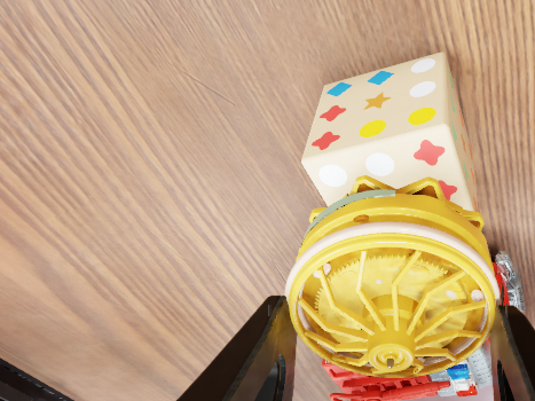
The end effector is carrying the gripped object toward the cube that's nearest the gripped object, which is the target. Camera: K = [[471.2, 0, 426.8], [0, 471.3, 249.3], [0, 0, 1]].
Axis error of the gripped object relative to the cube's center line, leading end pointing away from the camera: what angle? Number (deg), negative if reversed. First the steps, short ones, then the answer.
If it were straight, the gripped object would be seen about 47° from end-on
It's seen about 41° from end-on
Its rear end leans 47 - 41 = 6° closer to the camera, so its leading end points farther from the camera
Answer: 6
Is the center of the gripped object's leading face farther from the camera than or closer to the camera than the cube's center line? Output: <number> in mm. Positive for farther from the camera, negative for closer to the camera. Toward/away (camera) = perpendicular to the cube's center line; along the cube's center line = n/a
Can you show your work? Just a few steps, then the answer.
Leading end at [397, 249], cube at [397, 201]
Gap along the axis ≈ 35.4 mm
Pushed straight on, it lands at [402, 169]
Its miss has a component of 32.2 px closer to the camera
Scale that way ≈ 2.31 px/mm
Offset = 32.2 / 2.31 = 13.9 mm
Answer: -13.9
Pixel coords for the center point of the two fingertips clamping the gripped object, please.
[393, 312]
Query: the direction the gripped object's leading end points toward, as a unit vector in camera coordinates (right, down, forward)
[-0.01, -0.65, 0.76]
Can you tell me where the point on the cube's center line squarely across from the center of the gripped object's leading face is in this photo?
[392, 281]
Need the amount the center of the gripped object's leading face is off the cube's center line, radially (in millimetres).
13.9 mm
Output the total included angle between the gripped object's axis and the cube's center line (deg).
6 degrees
